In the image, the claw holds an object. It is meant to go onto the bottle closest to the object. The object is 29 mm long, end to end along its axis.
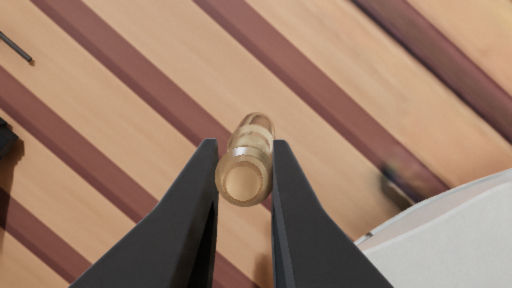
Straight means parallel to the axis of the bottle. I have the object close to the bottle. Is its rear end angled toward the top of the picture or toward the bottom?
Top
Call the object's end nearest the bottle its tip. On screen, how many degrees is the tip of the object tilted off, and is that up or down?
6°, down
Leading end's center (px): (246, 172)
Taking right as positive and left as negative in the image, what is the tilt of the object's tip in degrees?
-2°
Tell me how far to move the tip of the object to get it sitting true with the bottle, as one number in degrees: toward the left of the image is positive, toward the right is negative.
-2°
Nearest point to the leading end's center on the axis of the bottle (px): (249, 156)
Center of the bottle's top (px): (250, 155)
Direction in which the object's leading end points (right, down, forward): [0.01, -0.02, 1.00]
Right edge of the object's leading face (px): (273, 172)
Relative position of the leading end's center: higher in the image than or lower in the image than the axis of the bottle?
Lower
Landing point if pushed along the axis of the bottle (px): (246, 170)
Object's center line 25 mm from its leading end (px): (243, 181)
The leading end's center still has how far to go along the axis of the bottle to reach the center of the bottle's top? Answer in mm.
Hard to tell from nearly end-on: roughly 0 to 12 mm. A side view would settle it.
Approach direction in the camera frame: [0.04, -0.13, 0.99]
